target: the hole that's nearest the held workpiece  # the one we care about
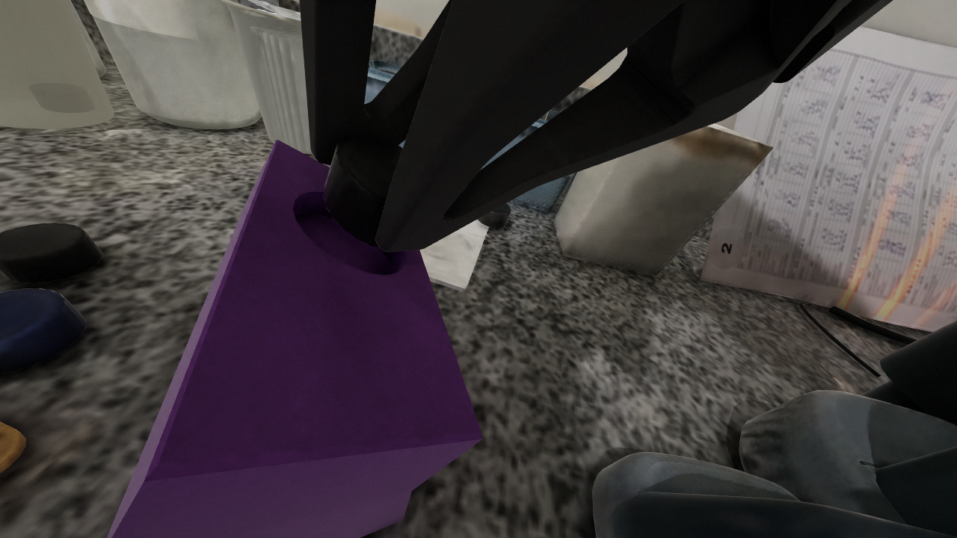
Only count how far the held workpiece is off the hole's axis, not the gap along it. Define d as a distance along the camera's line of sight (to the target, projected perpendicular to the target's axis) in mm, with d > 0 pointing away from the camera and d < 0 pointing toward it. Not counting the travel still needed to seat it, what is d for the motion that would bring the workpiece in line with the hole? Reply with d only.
-0.9
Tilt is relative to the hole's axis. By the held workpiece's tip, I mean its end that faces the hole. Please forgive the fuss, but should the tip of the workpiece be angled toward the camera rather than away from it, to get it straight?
Yes
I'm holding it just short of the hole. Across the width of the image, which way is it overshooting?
To the right.
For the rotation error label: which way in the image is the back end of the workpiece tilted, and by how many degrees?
Left, 5°
